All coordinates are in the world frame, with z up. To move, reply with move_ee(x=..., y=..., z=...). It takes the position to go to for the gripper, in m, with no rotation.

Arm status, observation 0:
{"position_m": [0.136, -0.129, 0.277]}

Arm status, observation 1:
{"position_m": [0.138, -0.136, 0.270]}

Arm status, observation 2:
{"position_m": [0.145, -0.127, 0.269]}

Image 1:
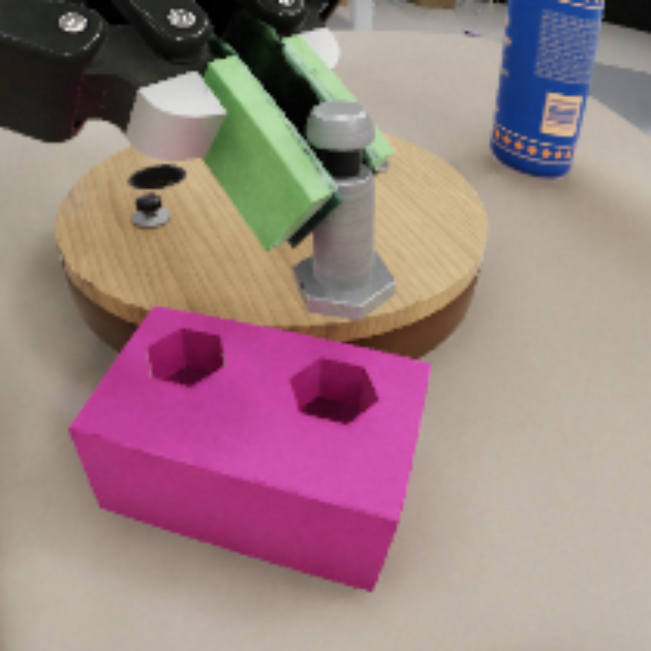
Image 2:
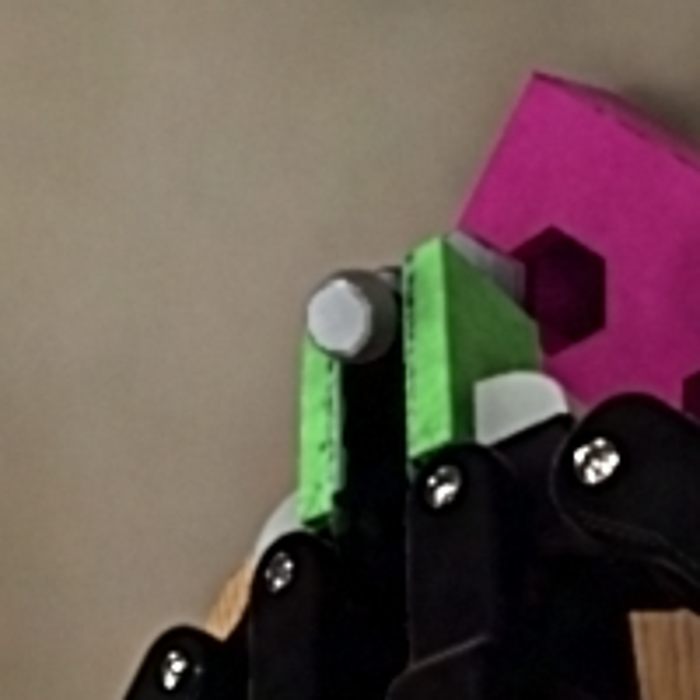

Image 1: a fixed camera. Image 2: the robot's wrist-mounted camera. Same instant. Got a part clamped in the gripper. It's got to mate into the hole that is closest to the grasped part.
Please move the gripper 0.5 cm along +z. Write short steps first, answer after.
Now at [0.145, -0.127, 0.269]
Move by [0.000, 0.000, 0.005]
x: 0.145 + 0.000 = 0.145
y: -0.127 + 0.000 = -0.127
z: 0.269 + 0.005 = 0.274
=> move_ee(x=0.145, y=-0.127, z=0.274)

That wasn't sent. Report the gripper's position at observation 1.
[0.138, -0.136, 0.270]
